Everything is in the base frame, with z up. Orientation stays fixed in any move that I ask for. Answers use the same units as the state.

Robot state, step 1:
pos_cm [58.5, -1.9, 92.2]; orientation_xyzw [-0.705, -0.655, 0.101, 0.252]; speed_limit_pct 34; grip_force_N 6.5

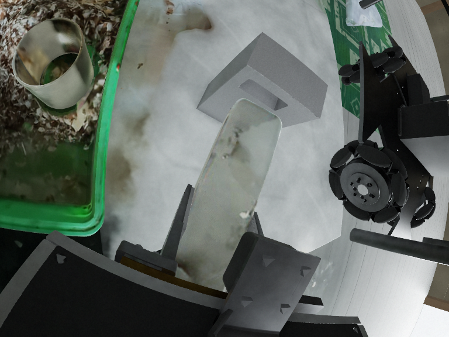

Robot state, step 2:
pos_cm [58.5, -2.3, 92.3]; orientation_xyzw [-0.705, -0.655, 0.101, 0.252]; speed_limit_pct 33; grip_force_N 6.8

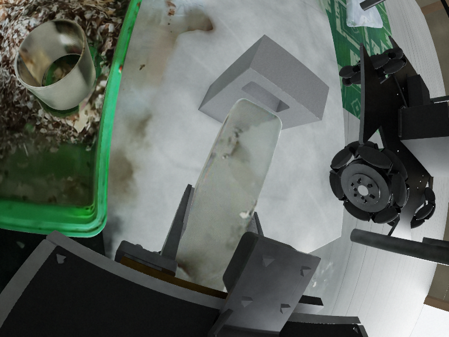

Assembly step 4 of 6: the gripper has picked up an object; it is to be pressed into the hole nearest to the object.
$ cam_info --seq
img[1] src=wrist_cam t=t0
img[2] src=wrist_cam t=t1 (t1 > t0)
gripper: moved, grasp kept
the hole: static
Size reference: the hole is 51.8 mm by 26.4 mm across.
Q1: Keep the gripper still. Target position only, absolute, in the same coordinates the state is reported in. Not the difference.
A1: [58.5, -2.3, 92.3]
